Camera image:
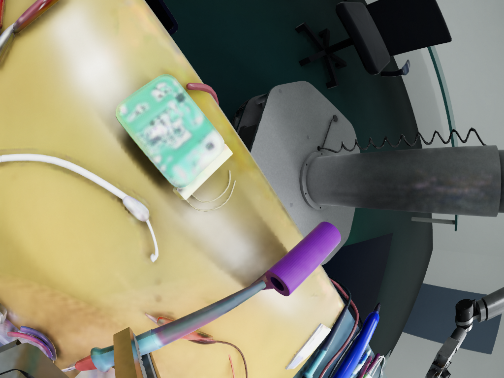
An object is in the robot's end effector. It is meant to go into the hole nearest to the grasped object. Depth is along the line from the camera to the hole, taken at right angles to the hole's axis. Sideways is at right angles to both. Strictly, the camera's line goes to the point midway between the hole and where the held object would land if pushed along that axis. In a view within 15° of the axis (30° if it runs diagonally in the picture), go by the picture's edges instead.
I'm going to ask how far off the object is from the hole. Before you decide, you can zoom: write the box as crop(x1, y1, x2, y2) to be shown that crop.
crop(230, 240, 330, 340)
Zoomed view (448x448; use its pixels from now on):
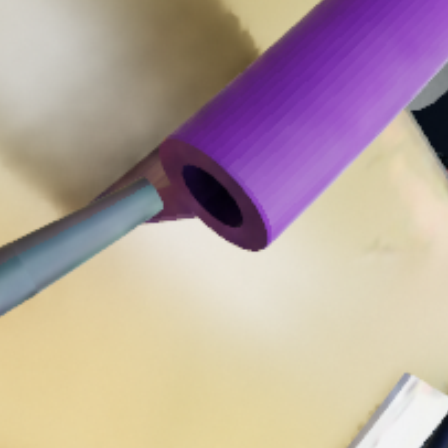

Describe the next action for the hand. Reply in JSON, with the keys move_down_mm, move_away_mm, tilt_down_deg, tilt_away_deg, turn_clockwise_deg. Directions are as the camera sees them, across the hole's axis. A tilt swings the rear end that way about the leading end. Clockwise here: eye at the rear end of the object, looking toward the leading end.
{"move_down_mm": 5.6, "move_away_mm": -4.8, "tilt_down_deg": 9, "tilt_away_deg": -6, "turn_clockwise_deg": 0}
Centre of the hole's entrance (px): [211, 196]
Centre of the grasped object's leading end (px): [152, 193]
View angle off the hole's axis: 69°
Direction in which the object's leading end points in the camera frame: [0.85, -0.39, 0.36]
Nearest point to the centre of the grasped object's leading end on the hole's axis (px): [189, 216]
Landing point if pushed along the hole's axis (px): [174, 174]
